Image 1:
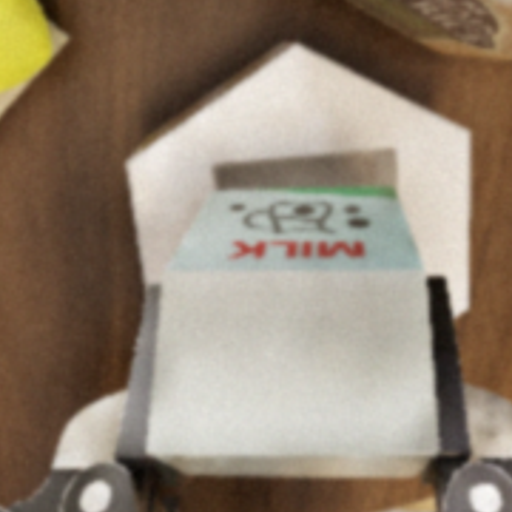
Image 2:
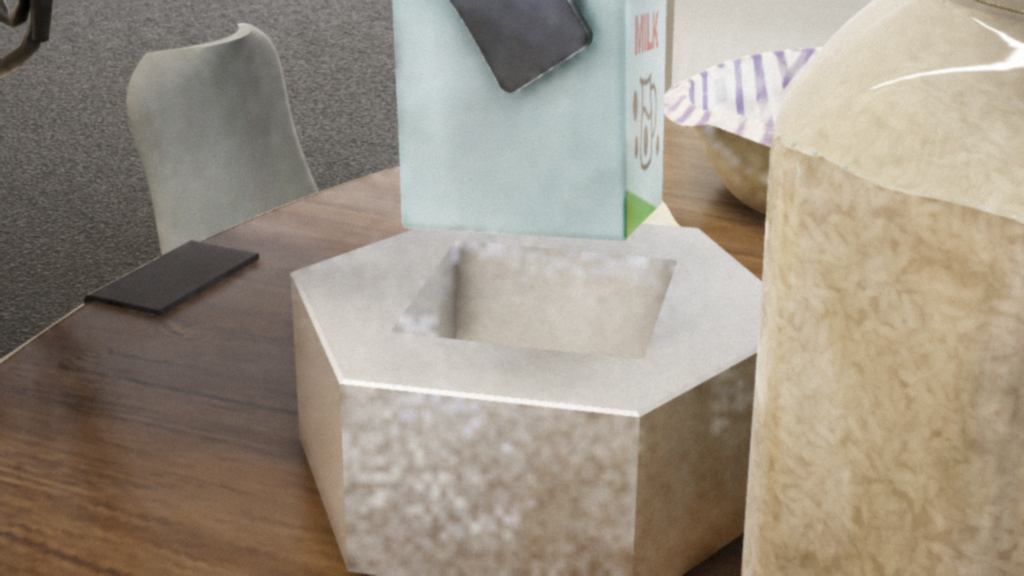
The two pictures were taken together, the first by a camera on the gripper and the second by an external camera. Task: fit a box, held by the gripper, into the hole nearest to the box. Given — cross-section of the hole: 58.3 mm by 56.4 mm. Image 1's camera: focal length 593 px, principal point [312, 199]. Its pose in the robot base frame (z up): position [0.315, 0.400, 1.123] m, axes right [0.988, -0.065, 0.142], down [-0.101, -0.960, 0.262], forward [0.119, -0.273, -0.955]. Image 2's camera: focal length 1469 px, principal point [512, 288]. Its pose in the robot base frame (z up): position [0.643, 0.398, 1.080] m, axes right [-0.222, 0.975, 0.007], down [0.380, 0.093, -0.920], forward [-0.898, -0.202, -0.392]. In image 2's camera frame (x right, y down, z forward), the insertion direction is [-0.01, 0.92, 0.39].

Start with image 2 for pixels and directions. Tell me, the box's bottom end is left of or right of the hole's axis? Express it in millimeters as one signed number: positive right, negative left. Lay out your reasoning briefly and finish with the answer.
Leading end at [537, 220], hole at [541, 294]
Gap along the axis ≈ 16.8 mm
Pushed straight in, it lands at [536, 286]
Its miss has a component of 4.5 px left
Scale that way ≈ 4.28 px/mm
Offset = 4.5 / 4.28 = 1.1 mm
So: -1.1

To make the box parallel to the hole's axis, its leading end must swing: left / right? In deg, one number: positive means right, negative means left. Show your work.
Leading end at [537, 220]
30 mm back along its center line: [537, 89]
If it were straight, that would be at [539, 93]
The difference has a component of 2.4 px left
At about 4.46 px/mm, that's 2.4 / 4.46 = 0.5 mm
Its tail end leans asin(0.5 / 30) = 1° that way, so its leading end points right
So: -1

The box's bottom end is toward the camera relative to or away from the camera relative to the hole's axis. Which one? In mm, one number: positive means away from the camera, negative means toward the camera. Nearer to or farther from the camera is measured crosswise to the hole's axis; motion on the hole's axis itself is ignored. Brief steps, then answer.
Image 2: leading end at [537, 220], hole at [541, 294]
Image 1: leading end at [305, 268], hole at [311, 241]
Let g be the gap along the axis, d the offset away from image 2's camera, and s the offset to the right in image 2
s ≈ -1.1 mm
In image 2 it looks 17.1 mm out along the axis: 0.92 g + 0.4 d = 17.1
In image 1 it looks -4.5 mm across the axis (right is positive): -0.99 d + 0.11 s = -4.5
Solving: g = 16.7 mm, d = 4.4 mm
So: 4.4

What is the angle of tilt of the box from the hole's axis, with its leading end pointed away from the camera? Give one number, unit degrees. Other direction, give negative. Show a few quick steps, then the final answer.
If it were straight, the box would be seen about 70° from end-on
It's seen about 80° from end-on
Its tail end leans 80 - 70 = 10° away from the camera, so its leading end points toward the camera
So: -10

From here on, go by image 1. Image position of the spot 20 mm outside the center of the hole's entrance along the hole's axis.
[320, 264]

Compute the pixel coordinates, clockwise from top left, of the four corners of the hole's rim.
[209, 164], [396, 146], [400, 310], [228, 332]

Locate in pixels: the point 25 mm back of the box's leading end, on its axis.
[301, 311]

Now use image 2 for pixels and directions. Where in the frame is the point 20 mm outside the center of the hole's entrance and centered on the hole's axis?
[542, 213]

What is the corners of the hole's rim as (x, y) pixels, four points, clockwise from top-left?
[456, 240], [677, 259], [644, 359], [388, 333]

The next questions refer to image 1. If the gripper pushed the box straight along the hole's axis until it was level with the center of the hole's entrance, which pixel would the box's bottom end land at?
[298, 248]

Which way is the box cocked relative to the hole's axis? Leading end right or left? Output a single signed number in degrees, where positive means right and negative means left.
10

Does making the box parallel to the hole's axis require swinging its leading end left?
Yes
